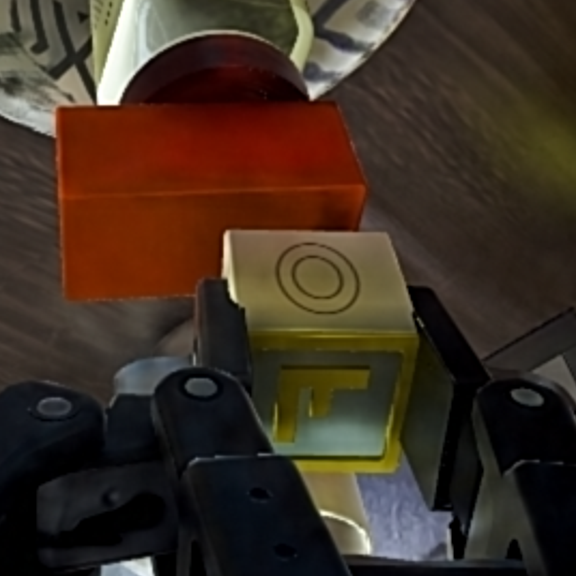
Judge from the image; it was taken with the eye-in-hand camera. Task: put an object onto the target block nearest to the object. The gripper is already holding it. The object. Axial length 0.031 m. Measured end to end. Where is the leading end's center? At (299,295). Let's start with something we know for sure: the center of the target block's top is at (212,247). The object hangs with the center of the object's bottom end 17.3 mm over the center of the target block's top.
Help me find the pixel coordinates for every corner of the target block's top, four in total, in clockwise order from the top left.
(58,198), (371,186), (345,290), (63,304)
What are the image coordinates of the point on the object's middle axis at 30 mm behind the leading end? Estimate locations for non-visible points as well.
(319,404)
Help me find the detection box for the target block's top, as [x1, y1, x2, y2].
[58, 186, 371, 304]
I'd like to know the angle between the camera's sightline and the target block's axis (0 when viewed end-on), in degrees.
45°
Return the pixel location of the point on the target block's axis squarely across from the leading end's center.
(225,311)
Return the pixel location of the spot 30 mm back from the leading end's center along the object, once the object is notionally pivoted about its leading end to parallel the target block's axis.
(335,426)
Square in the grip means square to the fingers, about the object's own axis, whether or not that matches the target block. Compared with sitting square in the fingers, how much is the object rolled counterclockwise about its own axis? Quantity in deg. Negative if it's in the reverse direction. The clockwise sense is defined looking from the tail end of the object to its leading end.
1
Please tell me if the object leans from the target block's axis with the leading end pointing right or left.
Right
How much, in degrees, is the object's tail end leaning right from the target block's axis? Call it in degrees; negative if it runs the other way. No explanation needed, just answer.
-4
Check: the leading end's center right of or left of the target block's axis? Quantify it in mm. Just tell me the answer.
Right, 14 mm
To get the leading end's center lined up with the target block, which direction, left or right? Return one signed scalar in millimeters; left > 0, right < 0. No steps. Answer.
14
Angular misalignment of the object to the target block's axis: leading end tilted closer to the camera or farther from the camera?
Farther
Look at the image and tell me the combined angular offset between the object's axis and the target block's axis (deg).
12°
